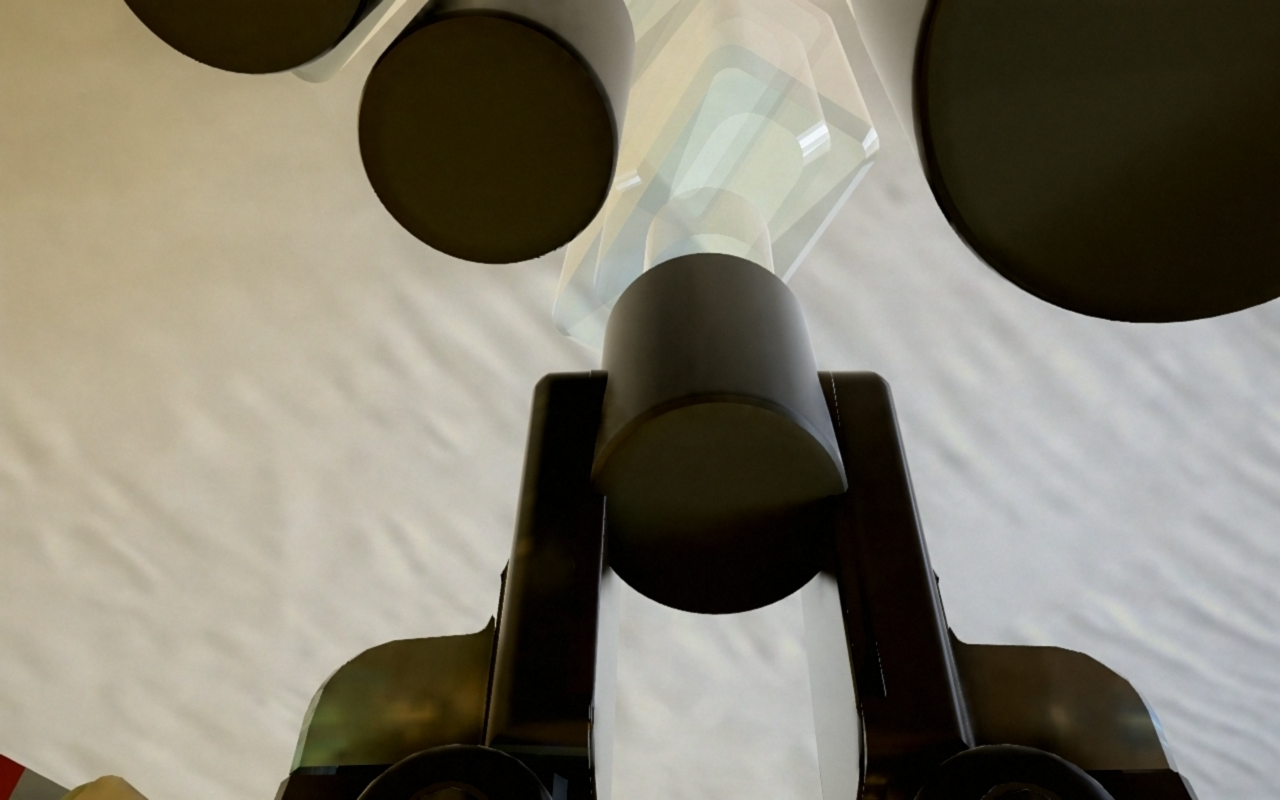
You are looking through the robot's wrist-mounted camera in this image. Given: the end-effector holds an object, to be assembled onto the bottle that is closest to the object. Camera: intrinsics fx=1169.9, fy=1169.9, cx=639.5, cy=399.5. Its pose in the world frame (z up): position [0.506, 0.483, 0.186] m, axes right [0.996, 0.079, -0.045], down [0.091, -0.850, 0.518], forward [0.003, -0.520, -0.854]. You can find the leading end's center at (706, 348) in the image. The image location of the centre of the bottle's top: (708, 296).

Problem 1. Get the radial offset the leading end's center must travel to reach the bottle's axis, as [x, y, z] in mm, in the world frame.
[-0.3, 4.8, 0.0]
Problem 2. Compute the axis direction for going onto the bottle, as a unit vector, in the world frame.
[0.00, 0.00, -1.00]
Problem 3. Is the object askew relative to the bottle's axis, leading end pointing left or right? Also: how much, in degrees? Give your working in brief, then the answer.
Leading end at (706, 348)
20 mm back along its center line: (714, 461)
If it were straight, that would be at (707, 470)
The difference has a component of 7.1 px right
At about 12.74 px/mm, that's 7.1 / 12.74 = 0.6 mm
Its back end leans asin(0.6 / 20) = 2° that way, so its leading end points left
So: 2° left
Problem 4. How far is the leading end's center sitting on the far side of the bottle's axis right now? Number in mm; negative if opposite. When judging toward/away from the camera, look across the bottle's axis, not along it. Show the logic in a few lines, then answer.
Leading end at (706, 348), bottle at (708, 296)
Gap along the axis ≈ 1.4 mm
Pushed straight on, it lands at (706, 342)
Its miss has a component of 45.5 px to the far side
Scale that way ≈ 9.54 px/mm
Offset = 45.5 / 9.54 = 4.8 mm
So: 4.8
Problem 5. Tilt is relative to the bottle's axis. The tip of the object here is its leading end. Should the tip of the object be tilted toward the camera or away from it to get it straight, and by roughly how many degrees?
Toward the camera, 2°
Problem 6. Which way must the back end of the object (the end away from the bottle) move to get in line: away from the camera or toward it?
Away from the camera
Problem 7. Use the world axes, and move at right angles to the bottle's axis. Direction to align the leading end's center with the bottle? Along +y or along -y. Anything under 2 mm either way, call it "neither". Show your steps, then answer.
Move right ≈ 0.3 mm, along [0.99, 0.12, 0.00]
Move to the far side ≈ -4.8 mm, along [0.12, -0.99, 0.00]
y: 0.3 × 0.12 + -4.8 × -0.99 = 4.8 mm
So: +y
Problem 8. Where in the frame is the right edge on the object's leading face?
(809, 346)
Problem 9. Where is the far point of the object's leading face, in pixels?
(707, 437)
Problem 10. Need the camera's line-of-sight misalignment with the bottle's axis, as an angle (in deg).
26
